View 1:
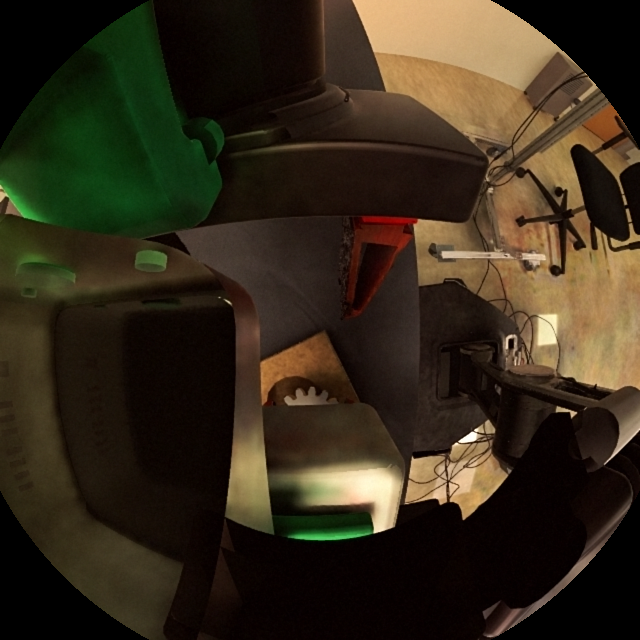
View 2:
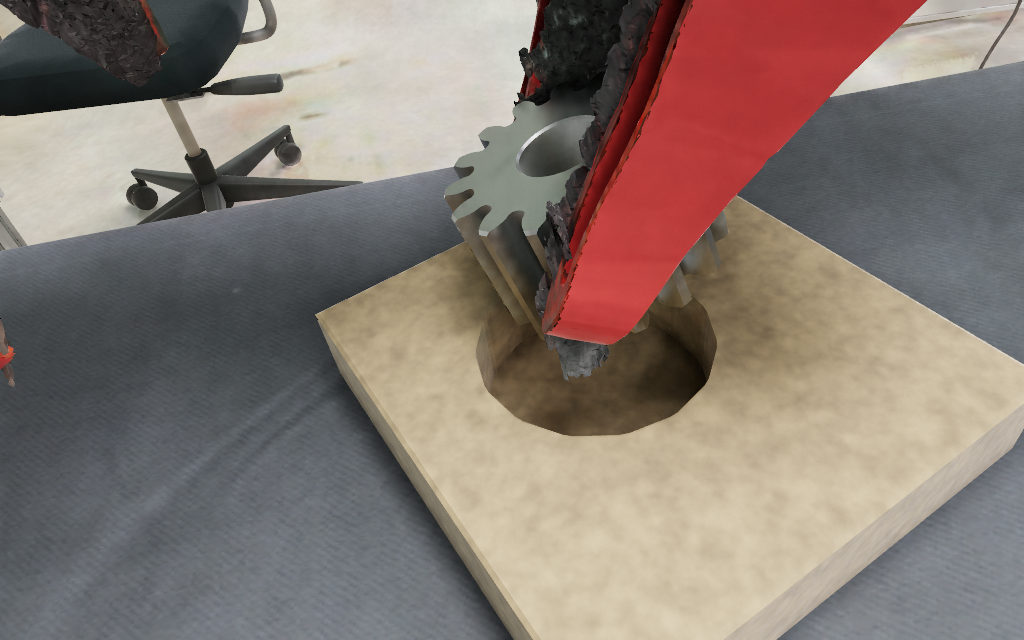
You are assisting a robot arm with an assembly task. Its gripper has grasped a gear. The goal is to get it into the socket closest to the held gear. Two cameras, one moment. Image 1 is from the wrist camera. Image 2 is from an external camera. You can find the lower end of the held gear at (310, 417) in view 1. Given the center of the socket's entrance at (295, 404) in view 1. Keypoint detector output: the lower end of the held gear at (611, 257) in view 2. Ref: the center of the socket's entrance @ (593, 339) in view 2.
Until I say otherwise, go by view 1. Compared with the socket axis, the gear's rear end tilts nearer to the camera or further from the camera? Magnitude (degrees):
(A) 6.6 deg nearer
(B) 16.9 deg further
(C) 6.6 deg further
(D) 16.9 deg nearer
D
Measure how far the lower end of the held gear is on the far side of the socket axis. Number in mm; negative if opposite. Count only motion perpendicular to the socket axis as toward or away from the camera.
3
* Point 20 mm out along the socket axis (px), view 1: (291, 415)
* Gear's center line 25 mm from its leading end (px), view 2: (560, 146)
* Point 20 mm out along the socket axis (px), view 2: (587, 253)
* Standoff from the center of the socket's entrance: 9 mm
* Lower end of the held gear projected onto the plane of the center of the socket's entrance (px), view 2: (612, 292)
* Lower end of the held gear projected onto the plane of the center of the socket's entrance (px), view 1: (311, 412)
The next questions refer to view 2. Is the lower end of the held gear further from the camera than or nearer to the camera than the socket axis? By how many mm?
Further, 12 mm
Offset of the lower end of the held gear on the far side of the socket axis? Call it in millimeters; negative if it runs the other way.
12
